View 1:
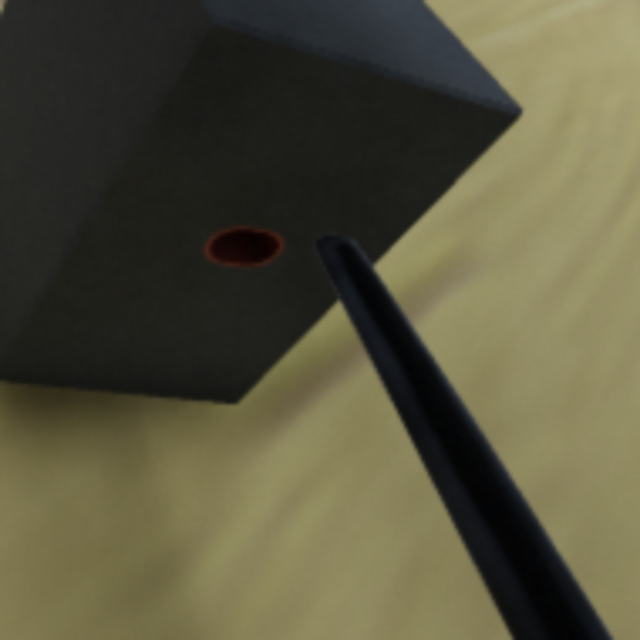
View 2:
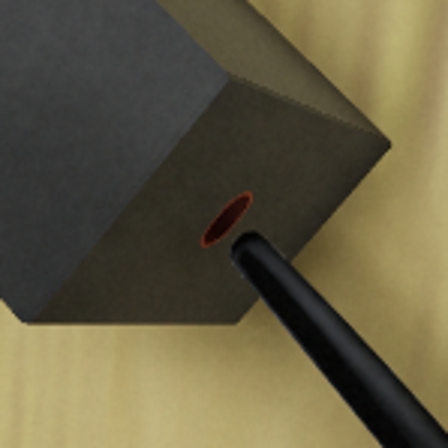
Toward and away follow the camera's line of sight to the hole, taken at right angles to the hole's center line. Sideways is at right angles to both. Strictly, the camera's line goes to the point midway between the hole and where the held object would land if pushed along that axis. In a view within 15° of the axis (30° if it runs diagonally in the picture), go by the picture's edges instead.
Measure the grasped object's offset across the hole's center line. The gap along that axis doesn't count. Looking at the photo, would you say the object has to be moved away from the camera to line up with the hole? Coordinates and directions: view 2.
Yes
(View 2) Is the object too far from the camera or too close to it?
Too close to the camera, by 7.9 mm.
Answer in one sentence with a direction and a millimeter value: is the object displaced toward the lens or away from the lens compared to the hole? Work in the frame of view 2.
It is displaced 7.9 mm toward the lens.
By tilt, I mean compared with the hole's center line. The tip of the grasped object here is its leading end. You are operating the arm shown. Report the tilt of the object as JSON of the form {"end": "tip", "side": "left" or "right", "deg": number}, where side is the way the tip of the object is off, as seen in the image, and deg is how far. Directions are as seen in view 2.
{"end": "tip", "side": "right", "deg": 3}
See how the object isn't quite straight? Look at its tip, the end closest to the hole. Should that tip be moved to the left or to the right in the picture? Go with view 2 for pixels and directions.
Left
